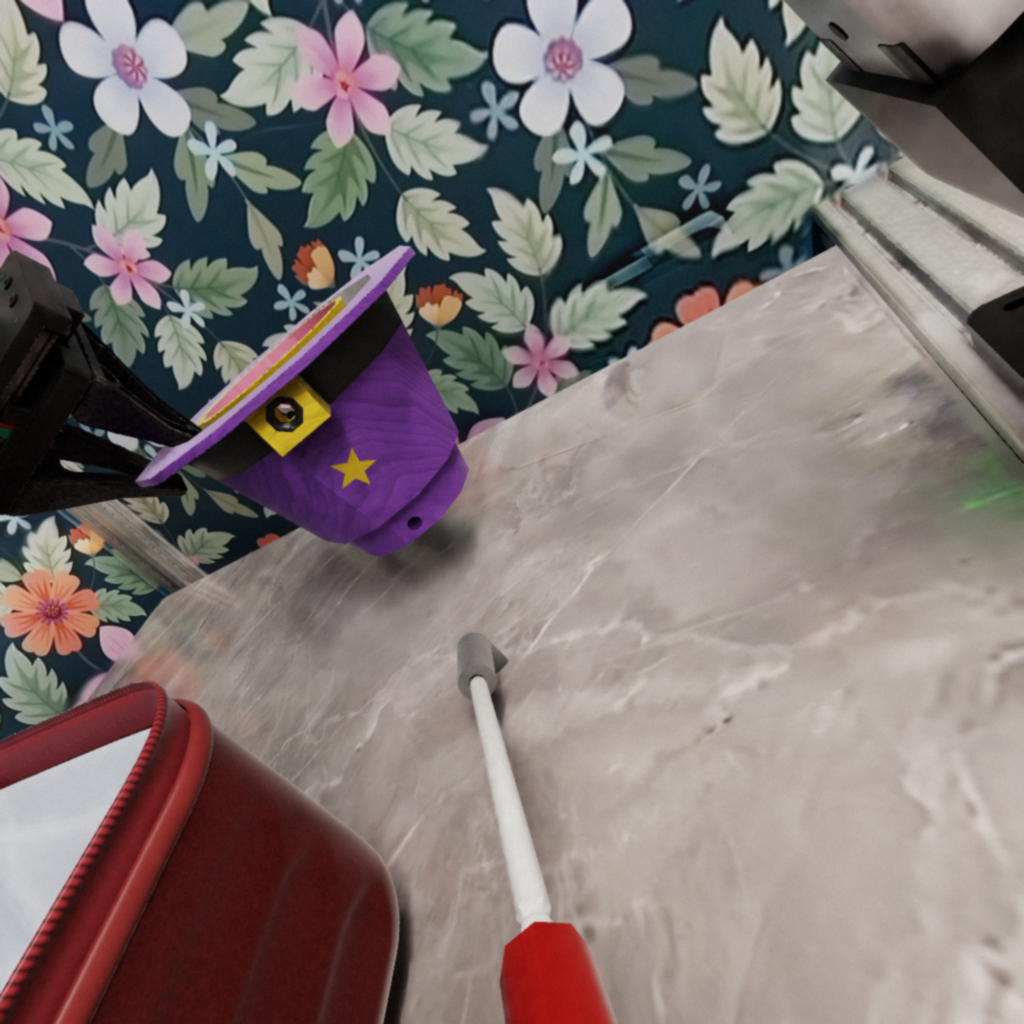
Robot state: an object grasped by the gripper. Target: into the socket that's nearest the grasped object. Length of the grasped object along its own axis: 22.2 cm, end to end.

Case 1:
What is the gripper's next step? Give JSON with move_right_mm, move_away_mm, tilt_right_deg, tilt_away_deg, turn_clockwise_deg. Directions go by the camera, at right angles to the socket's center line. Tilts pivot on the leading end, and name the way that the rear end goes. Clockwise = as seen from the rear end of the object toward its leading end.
{"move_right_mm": 0.0, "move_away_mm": 2.6, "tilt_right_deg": -3, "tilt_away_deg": 7, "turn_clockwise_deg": 0}
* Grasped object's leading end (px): [476, 678]
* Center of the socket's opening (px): [477, 682]
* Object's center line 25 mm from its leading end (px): [481, 699]
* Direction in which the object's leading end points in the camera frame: [-0.13, -0.04, 0.99]
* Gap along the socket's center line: 0.20 cm
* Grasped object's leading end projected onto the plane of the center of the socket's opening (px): [476, 676]
